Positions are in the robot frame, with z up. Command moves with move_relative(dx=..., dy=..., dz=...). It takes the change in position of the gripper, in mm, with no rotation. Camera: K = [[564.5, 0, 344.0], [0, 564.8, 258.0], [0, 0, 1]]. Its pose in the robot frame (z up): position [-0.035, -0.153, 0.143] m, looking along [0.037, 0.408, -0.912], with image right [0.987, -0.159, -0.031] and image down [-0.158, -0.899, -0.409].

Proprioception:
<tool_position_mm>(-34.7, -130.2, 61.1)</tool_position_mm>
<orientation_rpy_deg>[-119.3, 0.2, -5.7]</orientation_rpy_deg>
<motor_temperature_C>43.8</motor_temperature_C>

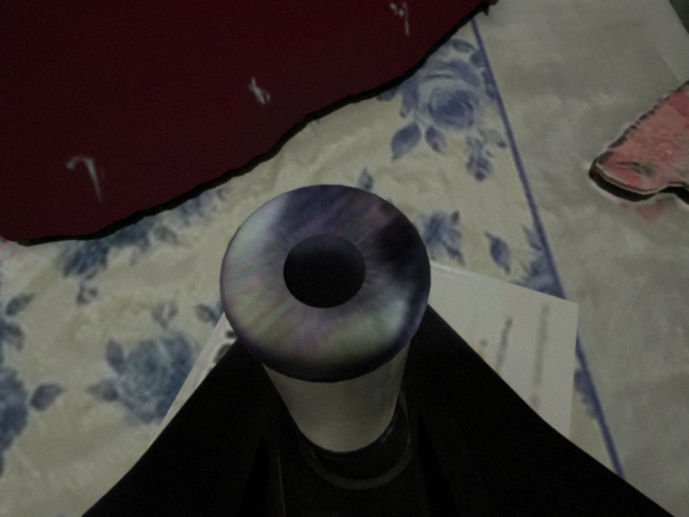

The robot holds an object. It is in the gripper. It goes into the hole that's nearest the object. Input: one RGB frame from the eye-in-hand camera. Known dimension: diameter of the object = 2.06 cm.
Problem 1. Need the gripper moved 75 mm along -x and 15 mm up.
move_relative(dx=-75.0, dy=0.0, dz=15.0)

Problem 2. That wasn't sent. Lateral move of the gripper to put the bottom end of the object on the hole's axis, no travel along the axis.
move_relative(dx=2.2, dy=-2.6, dz=0.0)
